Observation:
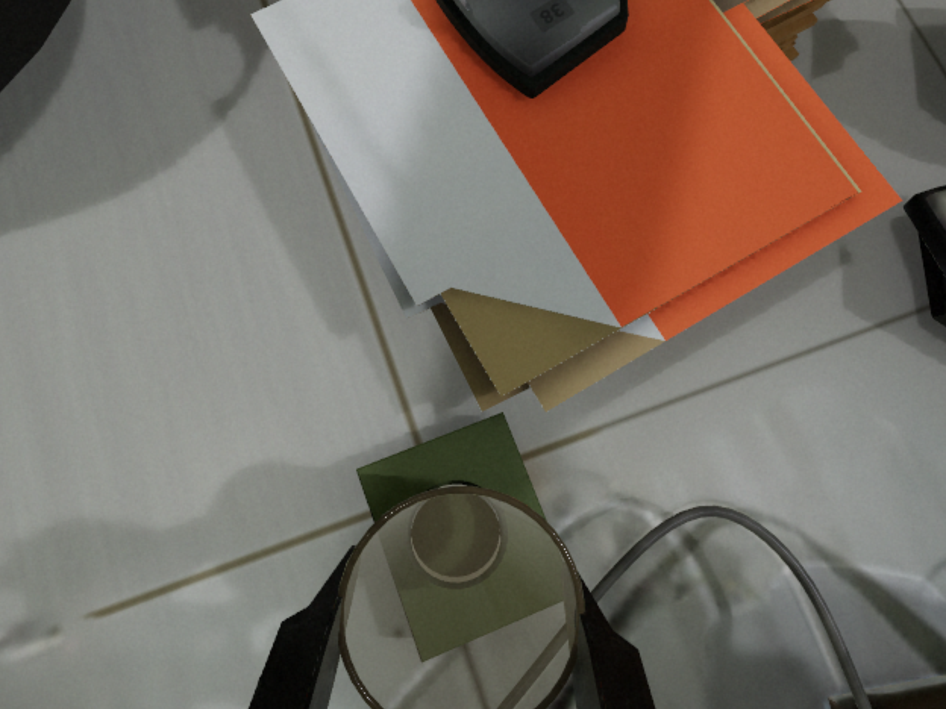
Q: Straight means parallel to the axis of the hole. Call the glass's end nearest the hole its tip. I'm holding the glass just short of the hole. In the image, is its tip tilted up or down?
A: Up
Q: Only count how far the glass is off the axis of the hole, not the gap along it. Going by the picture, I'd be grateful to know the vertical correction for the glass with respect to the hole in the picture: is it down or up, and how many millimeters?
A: Down, 2.2 mm
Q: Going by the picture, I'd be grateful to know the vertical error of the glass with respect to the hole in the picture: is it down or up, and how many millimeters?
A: Up, 2.2 mm
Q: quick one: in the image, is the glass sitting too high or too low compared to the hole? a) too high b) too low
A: a
